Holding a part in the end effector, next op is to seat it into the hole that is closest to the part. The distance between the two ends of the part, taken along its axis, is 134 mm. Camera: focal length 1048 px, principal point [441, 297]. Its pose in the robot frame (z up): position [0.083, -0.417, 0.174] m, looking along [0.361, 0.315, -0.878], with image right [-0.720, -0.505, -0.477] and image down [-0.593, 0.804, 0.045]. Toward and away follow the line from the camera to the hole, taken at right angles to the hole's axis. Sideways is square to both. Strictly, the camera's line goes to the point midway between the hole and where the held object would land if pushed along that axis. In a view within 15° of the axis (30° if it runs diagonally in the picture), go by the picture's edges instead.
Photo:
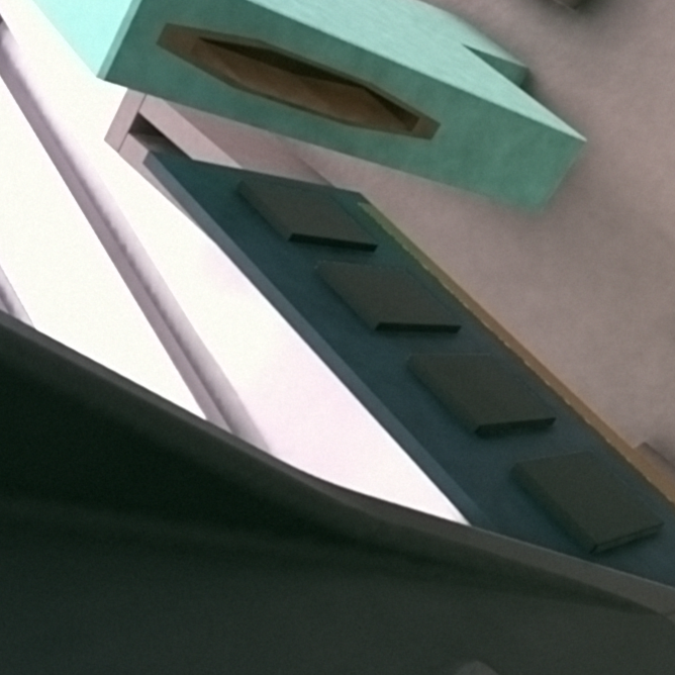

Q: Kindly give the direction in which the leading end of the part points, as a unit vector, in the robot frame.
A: [0.99, -0.02, -0.14]
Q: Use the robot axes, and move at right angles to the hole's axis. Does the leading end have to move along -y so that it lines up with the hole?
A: Yes
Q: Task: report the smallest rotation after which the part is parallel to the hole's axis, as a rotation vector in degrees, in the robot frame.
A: [0, 7, 1]
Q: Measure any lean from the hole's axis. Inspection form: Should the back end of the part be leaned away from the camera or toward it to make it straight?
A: The back end should be leaned 7° toward the camera.
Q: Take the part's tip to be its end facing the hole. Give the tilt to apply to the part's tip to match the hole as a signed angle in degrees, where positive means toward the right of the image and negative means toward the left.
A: +2°
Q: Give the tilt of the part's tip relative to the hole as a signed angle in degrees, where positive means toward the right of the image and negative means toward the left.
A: -2°
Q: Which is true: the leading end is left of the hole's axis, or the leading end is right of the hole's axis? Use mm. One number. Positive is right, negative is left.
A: -10
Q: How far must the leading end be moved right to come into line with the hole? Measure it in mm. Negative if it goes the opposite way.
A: 10
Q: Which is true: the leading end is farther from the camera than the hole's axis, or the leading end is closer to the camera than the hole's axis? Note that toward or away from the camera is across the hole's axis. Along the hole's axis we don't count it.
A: Farther
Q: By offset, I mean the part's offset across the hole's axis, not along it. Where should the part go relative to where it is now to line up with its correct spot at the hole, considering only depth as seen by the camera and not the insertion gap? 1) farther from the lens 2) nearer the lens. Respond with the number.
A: 2
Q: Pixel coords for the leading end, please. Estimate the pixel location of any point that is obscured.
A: [262, 178]
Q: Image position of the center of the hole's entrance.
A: [317, 89]
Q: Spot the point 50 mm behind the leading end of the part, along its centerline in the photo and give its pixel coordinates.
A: [610, 524]
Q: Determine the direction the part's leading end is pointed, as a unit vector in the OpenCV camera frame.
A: [-0.64, -0.61, 0.47]
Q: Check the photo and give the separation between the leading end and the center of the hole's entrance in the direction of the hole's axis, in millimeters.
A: 2 mm
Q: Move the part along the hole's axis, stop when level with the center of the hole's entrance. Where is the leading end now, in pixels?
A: [251, 166]
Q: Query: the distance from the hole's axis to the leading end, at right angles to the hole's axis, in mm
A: 11 mm
